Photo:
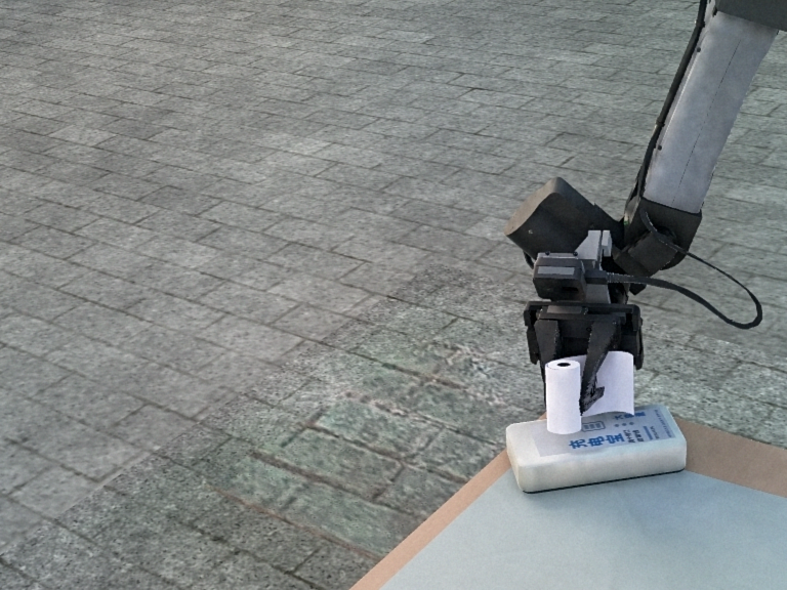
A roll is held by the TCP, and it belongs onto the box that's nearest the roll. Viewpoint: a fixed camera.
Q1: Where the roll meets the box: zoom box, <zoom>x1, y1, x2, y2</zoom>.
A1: <zoom>450, 270, 770, 590</zoom>
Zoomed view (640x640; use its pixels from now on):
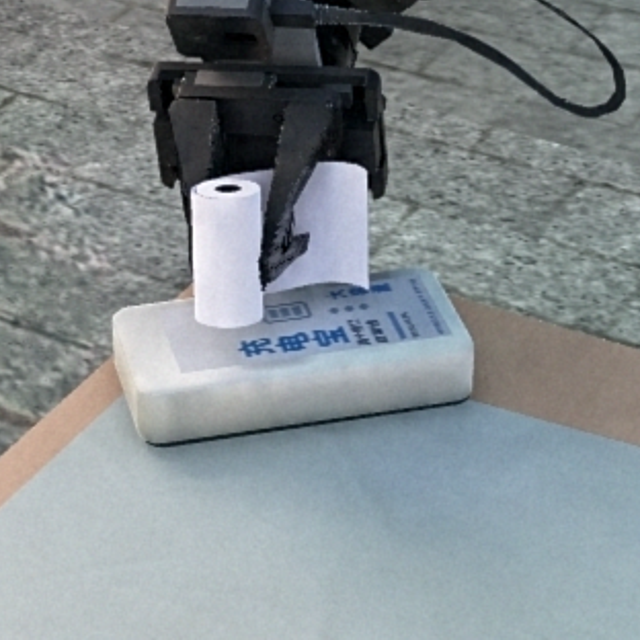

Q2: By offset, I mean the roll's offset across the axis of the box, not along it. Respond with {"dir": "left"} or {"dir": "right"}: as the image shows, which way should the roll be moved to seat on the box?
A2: {"dir": "right"}

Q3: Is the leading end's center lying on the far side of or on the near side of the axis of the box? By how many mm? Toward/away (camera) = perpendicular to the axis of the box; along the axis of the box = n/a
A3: Near side, 2 mm

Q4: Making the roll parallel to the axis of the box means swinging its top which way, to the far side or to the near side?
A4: Near side

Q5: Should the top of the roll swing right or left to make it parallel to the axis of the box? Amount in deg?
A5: 0°
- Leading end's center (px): (276, 302)
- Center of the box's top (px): (289, 325)
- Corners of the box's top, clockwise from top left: (111, 307), (428, 262), (476, 345), (141, 393)
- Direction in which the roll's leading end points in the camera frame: [0.06, 0.97, 0.24]
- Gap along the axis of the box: 14 mm
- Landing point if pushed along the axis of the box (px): (277, 328)
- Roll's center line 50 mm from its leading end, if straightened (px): (275, 202)
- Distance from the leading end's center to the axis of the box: 6 mm
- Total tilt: 14°
